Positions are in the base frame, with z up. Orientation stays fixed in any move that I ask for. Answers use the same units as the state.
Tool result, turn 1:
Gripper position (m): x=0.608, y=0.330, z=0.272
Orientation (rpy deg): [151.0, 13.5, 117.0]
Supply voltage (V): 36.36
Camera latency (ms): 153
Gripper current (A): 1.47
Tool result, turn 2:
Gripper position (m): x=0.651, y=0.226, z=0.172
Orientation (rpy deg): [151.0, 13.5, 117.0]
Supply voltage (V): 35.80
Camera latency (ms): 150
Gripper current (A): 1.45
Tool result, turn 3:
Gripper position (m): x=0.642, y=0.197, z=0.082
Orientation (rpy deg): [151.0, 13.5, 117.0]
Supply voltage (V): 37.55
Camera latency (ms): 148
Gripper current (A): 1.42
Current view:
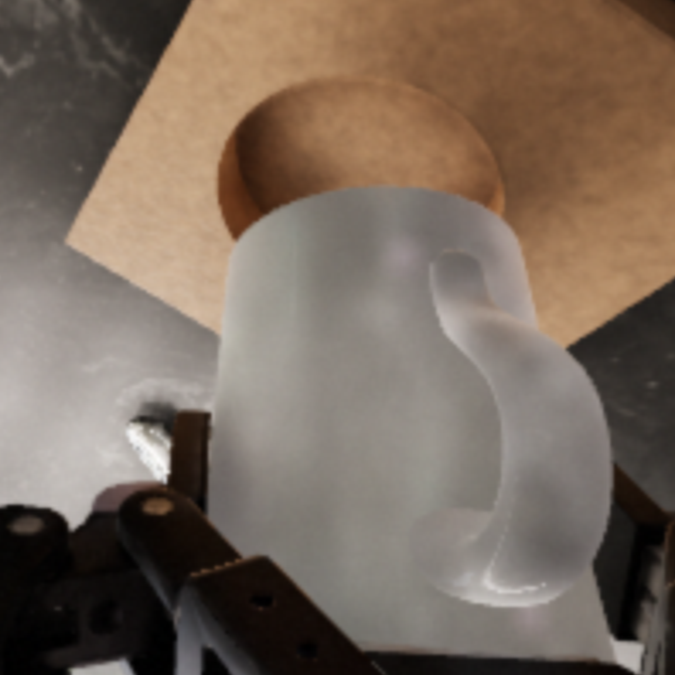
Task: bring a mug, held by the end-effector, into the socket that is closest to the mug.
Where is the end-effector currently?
x=0.642, y=0.197, z=0.082
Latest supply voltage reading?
37.55 V
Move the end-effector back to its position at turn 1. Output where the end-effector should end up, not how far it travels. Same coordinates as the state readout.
x=0.608, y=0.330, z=0.272
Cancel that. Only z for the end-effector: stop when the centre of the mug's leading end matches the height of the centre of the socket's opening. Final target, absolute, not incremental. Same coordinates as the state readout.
x=0.642, y=0.197, z=0.060
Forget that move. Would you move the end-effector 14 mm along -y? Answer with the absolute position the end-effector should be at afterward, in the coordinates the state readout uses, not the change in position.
x=0.642, y=0.183, z=0.082
